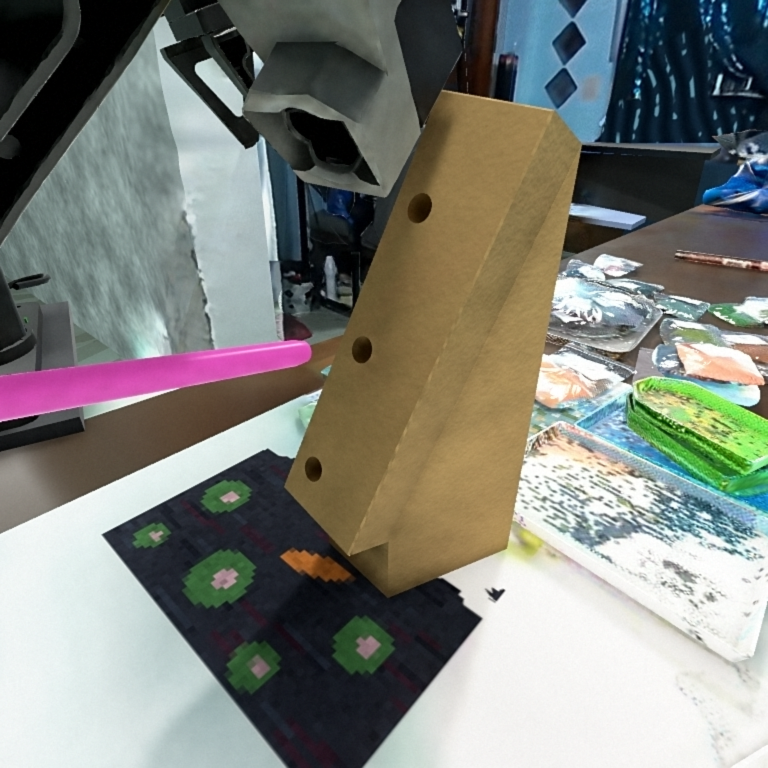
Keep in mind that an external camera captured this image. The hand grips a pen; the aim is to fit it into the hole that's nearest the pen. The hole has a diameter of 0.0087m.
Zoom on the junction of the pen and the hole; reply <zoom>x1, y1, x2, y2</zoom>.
<zoom>170, 260, 380, 470</zoom>
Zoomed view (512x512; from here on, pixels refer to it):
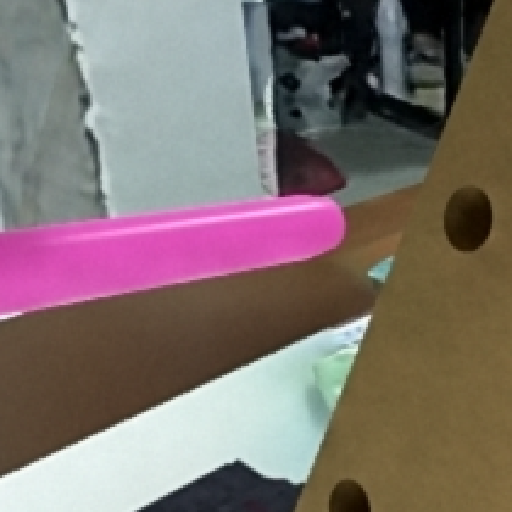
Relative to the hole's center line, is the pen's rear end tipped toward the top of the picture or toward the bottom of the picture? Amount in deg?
10 deg down
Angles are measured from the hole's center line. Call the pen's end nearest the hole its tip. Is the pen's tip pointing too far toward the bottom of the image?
No
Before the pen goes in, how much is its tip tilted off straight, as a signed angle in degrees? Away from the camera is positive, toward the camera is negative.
+8°
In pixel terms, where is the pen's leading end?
[325, 223]
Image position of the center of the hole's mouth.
[467, 219]
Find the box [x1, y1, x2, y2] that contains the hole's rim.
[443, 185, 492, 252]
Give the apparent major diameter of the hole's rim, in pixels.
67
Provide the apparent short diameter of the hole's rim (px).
49
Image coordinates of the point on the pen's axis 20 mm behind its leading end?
[193, 244]
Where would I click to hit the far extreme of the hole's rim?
[443, 216]
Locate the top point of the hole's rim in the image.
[471, 185]
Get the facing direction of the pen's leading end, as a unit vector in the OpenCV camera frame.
[0.53, -0.16, 0.83]
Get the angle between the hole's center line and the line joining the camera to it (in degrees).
42
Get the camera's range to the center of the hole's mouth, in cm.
15.6 cm
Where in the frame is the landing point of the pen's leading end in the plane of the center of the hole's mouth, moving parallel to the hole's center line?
[464, 236]
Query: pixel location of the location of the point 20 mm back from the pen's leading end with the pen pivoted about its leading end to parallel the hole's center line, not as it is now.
[176, 209]
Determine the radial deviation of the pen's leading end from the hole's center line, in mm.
2.4
